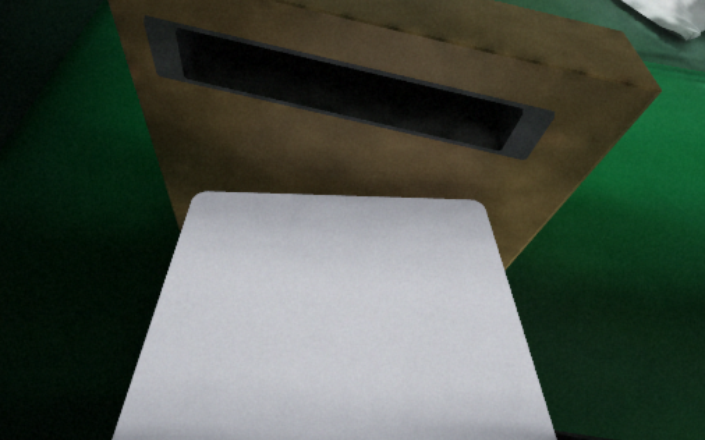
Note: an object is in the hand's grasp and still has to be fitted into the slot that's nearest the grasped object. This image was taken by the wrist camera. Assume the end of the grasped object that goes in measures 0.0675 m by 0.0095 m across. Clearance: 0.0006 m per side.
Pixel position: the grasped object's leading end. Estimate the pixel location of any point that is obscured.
(341, 207)

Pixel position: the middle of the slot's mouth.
(348, 93)

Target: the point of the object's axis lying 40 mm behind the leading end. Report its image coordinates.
(341, 378)

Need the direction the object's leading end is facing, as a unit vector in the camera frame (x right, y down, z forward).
[-0.02, -0.77, 0.63]

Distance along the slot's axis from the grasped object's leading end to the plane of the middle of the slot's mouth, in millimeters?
7.4 mm

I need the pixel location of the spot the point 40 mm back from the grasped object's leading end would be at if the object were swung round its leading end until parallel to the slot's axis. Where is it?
(301, 374)

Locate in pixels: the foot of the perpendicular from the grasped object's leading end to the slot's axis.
(341, 114)

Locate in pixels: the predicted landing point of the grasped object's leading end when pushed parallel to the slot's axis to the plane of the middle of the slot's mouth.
(346, 186)

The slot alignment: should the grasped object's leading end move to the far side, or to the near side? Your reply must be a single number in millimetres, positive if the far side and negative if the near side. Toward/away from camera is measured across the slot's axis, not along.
-26.0

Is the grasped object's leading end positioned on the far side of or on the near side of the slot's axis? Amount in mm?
far side, 26.0 mm

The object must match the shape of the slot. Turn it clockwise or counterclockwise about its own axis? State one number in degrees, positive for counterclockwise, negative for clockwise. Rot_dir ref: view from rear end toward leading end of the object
-5

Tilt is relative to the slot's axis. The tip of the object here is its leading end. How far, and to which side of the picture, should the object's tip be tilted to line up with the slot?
10° to the right

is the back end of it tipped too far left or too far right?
right
